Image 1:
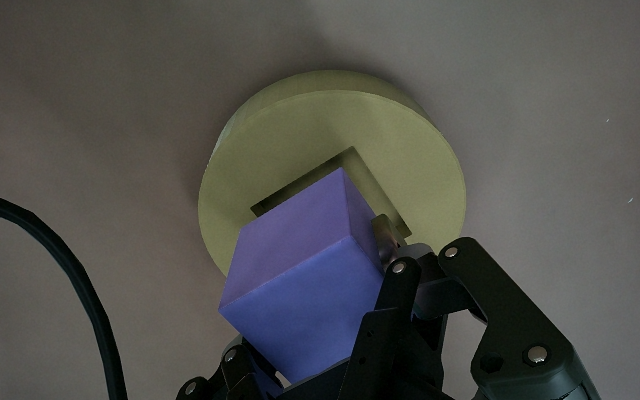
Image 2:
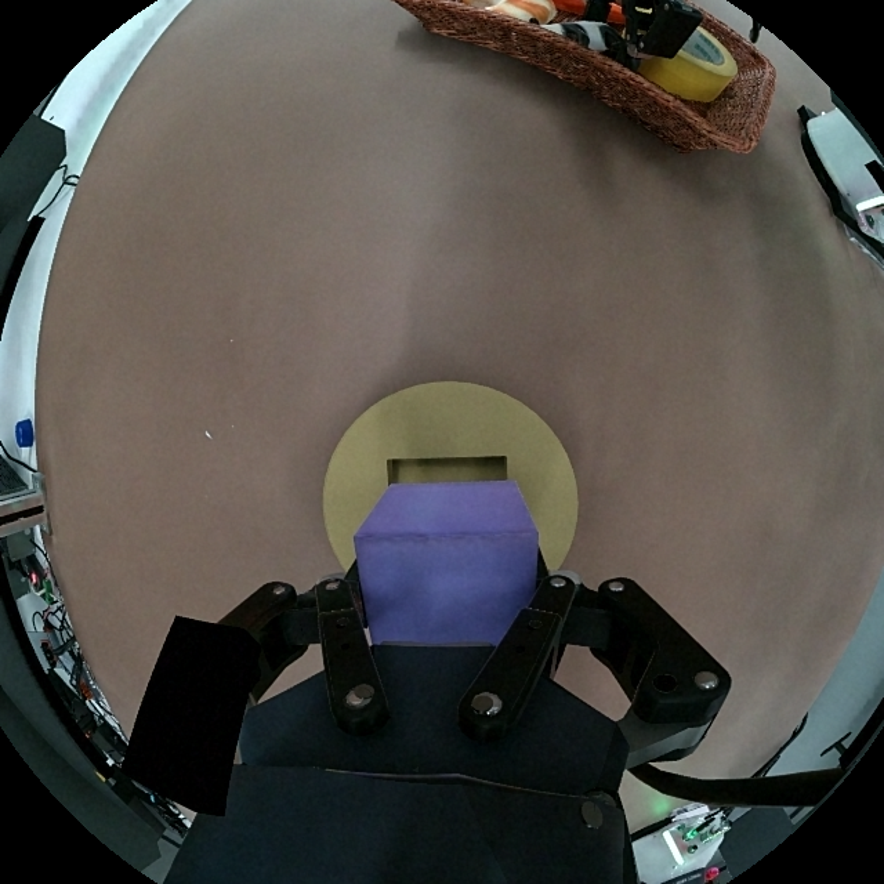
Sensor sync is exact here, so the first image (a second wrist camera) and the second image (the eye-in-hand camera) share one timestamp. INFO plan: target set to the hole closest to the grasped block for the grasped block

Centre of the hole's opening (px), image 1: (333, 221)
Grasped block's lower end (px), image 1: (323, 242)
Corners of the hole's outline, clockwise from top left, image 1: (249, 207), (352, 145), (412, 234), (316, 284)
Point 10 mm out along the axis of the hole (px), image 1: (334, 231)
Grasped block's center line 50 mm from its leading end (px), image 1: (326, 308)
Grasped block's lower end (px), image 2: (454, 540)
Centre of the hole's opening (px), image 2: (448, 516)
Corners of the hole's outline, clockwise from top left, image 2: (386, 459), (507, 455), (506, 568), (394, 569)
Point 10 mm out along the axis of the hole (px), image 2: (447, 522)
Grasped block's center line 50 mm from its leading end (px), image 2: (449, 596)
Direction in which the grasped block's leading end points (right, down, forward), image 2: [0.07, -0.17, 0.98]
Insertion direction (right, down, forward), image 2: [0.06, -0.12, 0.99]
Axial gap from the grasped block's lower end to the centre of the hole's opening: 22.4 mm
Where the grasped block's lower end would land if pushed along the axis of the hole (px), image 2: (455, 525)
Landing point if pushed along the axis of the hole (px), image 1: (322, 218)

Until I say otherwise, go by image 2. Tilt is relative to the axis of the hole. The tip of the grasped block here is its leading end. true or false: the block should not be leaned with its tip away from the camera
false

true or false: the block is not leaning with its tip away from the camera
true

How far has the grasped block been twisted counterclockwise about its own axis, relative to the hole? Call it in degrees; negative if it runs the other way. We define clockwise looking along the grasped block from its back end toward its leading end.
0.5

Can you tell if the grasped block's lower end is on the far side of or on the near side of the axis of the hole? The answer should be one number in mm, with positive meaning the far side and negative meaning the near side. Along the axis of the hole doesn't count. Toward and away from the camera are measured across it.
4.6

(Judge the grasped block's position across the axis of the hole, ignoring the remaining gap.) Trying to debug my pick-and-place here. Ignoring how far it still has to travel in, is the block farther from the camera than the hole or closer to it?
Farther

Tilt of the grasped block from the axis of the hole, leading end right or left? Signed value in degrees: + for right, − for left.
0.0
